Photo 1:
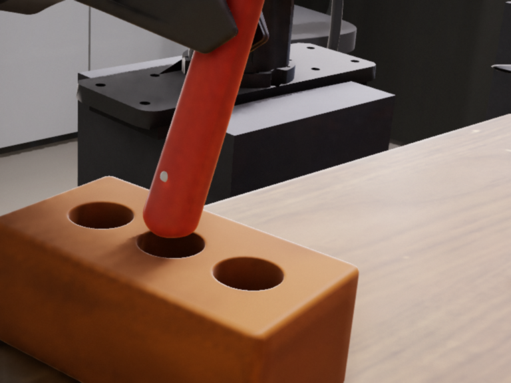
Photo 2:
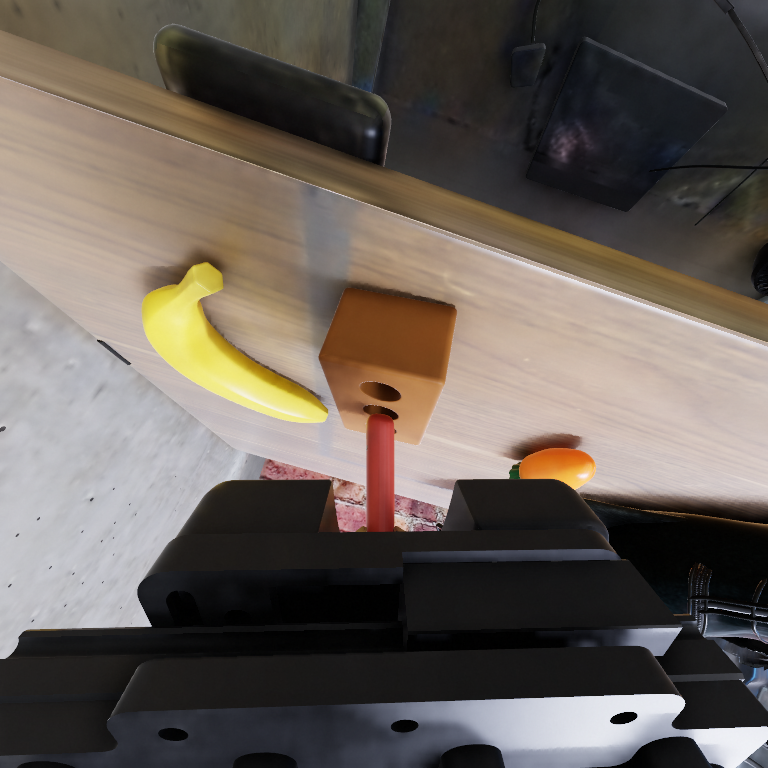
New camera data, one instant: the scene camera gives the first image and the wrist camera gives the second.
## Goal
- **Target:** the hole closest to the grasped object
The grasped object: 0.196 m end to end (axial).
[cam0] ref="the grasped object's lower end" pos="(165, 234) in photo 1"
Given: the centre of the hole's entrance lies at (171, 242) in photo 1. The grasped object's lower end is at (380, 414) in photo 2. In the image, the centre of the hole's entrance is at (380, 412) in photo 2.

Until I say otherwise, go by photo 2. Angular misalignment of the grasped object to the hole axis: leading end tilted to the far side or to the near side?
near side

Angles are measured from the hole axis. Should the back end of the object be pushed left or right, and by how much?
Left, 10.1°

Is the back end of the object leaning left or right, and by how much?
Right, 10.1°

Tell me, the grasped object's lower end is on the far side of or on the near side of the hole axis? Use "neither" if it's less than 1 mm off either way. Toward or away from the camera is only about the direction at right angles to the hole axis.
near side

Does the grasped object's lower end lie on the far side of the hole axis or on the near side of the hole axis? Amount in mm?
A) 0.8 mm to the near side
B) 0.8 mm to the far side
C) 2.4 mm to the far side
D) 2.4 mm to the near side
D
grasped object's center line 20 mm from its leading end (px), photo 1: (180, 171)
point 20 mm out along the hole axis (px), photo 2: (371, 447)
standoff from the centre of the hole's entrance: 1.9 mm
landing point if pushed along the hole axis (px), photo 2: (380, 411)
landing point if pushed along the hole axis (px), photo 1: (165, 240)
